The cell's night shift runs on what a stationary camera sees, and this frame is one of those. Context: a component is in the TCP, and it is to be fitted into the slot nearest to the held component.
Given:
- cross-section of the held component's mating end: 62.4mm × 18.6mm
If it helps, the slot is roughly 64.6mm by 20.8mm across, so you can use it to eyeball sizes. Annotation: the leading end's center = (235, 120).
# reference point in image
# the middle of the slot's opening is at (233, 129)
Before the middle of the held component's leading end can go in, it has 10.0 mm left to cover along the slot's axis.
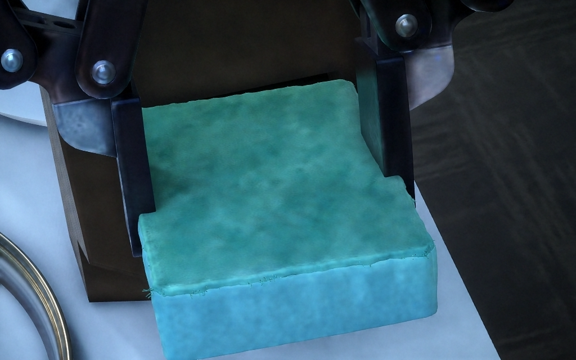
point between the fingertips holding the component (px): (269, 232)
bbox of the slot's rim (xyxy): [109, 74, 352, 190]

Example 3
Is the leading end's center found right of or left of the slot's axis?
left
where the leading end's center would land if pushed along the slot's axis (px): (227, 115)
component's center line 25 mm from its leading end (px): (253, 169)
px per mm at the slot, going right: 3.7
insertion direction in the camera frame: [-0.24, -0.17, 0.96]

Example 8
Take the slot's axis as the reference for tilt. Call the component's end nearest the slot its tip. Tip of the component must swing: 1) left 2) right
1

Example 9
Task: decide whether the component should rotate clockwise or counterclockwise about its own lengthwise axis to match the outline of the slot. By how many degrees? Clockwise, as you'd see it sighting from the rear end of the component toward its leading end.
counterclockwise, 2.8 degrees

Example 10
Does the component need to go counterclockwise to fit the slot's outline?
Yes
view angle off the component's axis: 30.2 degrees

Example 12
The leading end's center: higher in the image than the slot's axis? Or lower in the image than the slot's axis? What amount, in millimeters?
higher, 4 mm

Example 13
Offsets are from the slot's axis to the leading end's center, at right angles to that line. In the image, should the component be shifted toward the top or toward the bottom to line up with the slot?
Toward the bottom
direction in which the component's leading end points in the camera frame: [-0.20, -0.51, 0.84]

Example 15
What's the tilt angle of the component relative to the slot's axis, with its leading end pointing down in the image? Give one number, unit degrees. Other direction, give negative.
-20.6

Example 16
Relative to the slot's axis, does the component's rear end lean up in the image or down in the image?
down
